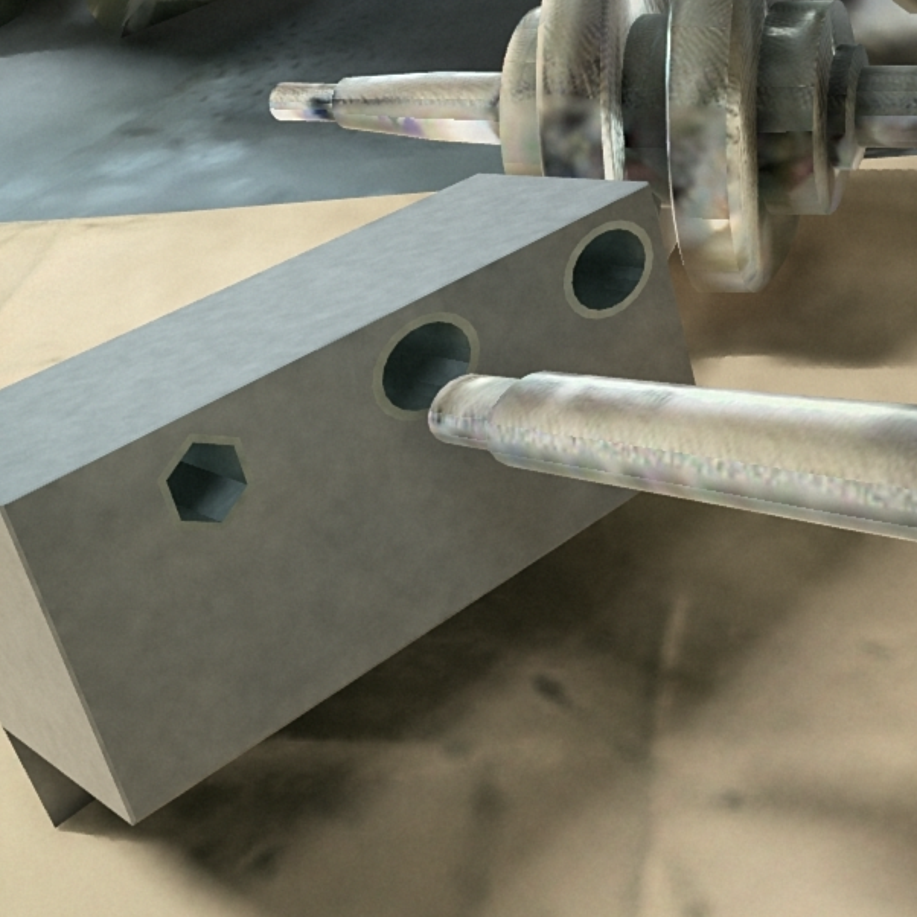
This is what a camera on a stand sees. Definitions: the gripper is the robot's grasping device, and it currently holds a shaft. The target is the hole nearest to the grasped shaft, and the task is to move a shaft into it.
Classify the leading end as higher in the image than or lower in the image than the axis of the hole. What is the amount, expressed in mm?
5 mm lower

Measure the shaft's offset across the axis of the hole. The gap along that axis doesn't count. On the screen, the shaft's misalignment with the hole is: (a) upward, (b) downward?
(b) downward

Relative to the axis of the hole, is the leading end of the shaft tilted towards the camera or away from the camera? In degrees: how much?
2° away

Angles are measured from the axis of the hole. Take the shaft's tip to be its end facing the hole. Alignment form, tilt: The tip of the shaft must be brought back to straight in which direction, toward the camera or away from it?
The tip must be brought back 2° toward the camera.

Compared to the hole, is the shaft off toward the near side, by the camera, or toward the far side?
Toward the near side, 5 mm.

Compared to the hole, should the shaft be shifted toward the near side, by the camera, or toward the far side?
Toward the far side, 5 mm.

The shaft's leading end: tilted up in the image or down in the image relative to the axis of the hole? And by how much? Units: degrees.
3° down

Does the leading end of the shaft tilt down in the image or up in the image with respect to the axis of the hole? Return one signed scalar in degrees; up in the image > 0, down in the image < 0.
-3
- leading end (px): x=462, y=408
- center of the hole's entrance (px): x=427, y=366
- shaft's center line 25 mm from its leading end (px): x=575, y=423
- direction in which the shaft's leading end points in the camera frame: [-0.65, -0.06, 0.76]
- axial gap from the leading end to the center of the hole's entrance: 17 mm
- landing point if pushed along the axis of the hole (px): x=396, y=392
